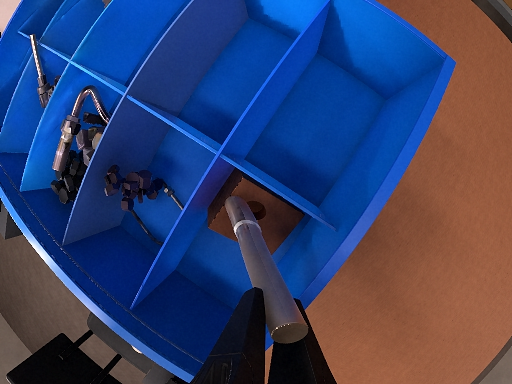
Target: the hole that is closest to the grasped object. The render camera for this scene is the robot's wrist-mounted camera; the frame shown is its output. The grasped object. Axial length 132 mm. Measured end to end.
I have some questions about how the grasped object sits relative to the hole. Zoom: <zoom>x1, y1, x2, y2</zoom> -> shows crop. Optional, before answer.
<zoom>170, 170, 280, 280</zoom>
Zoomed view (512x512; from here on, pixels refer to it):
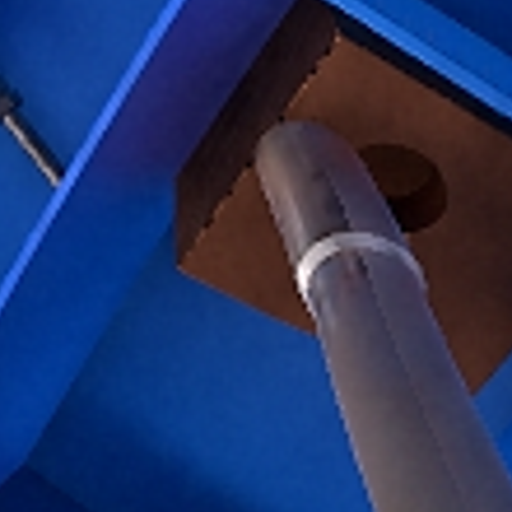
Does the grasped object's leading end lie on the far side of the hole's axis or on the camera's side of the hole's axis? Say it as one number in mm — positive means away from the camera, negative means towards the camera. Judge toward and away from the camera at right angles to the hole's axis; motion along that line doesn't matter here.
-15
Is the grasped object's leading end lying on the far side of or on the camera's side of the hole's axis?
Camera's side
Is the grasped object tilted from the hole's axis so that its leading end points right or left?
Left
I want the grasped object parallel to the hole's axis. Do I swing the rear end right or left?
Left
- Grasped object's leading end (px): [307, 160]
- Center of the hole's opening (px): [393, 188]
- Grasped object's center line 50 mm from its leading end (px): [364, 302]
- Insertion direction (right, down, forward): [-0.18, -0.40, 0.90]
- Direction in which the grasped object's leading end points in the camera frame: [-0.24, -0.37, 0.90]
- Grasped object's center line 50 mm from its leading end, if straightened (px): [346, 312]
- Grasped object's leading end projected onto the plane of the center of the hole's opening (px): [303, 143]
